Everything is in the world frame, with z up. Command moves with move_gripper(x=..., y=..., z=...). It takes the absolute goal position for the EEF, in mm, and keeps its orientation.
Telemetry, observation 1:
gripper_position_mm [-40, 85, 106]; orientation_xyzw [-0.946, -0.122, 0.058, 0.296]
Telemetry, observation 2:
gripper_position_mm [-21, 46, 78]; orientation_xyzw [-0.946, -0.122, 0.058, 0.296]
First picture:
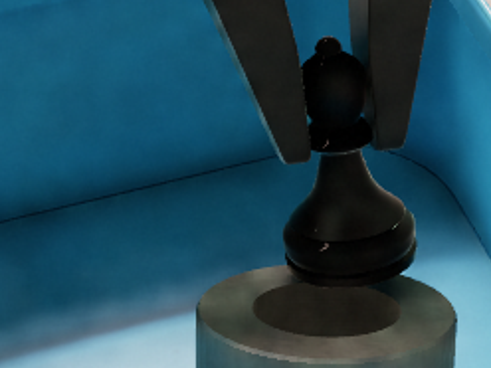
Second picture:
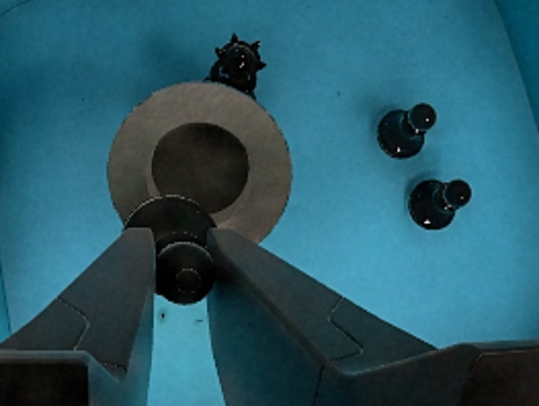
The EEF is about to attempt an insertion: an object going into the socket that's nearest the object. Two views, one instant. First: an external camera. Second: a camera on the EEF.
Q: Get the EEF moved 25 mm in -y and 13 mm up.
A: move_gripper(x=-21, y=21, z=91)
